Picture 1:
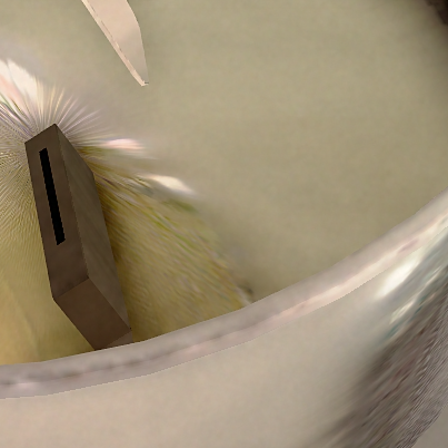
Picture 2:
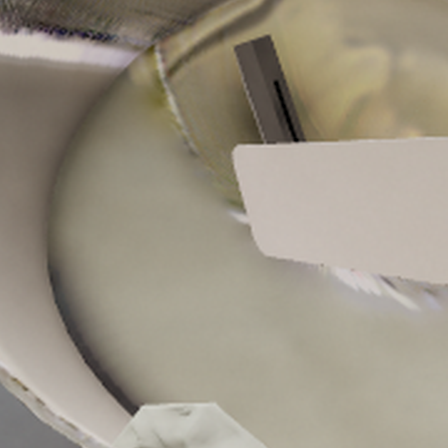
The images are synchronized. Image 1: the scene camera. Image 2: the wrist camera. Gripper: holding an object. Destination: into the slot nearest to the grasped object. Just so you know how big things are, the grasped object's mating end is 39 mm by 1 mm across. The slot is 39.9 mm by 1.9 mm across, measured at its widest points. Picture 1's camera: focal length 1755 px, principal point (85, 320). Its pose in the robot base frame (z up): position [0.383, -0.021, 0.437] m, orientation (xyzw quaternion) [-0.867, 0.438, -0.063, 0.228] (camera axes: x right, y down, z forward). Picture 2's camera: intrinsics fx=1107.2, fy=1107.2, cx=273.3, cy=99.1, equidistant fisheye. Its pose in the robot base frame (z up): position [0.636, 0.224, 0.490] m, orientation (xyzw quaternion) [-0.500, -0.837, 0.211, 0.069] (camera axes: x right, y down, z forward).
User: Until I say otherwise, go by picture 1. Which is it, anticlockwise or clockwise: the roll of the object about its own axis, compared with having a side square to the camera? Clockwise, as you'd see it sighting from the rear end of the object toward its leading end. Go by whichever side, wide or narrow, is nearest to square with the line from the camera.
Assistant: Clockwise
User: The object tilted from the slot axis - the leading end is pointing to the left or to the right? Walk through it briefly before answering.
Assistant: Leading end at (143, 56)
10 mm back along its center line: (118, 18)
If it were straight, that would be at (117, 20)
The difference has a component of 1.3 px to the right
At about 4.88 px/mm, that's 1.3 / 4.88 = 0.3 mm
Its rear end leans asin(0.3 / 10) = 2° that way, so its leading end points to the left
Answer: Left
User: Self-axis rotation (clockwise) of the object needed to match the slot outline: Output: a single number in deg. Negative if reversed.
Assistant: -3
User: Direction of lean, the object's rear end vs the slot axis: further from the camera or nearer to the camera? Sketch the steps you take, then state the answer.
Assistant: If it were straight, the object would be seen about 65° from end-on
It's seen about 67° from end-on
Its rear end leans 67 - 65 = 2° further from the camera, so its leading end points nearer to the camera
Answer: Further
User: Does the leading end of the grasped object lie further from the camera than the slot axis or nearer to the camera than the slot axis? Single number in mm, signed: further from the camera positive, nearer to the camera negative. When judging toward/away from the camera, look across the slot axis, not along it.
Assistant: +9.1
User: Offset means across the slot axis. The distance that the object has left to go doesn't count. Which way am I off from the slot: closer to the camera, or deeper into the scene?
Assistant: Deeper into the scene.
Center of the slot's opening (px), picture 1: (51, 194)
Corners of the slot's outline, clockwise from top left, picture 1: (39, 151), (46, 147), (65, 240), (57, 245)
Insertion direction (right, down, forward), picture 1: [0.54, 0.67, 0.51]
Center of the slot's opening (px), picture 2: (293, 132)
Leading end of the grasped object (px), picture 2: (244, 200)
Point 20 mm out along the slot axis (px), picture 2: (319, 129)
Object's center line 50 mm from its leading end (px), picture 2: (312, 205)
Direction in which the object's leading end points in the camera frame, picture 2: [-0.44, 0.05, 0.90]
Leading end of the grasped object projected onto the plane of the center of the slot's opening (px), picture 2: (234, 200)
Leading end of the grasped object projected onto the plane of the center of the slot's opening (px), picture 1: (163, 85)
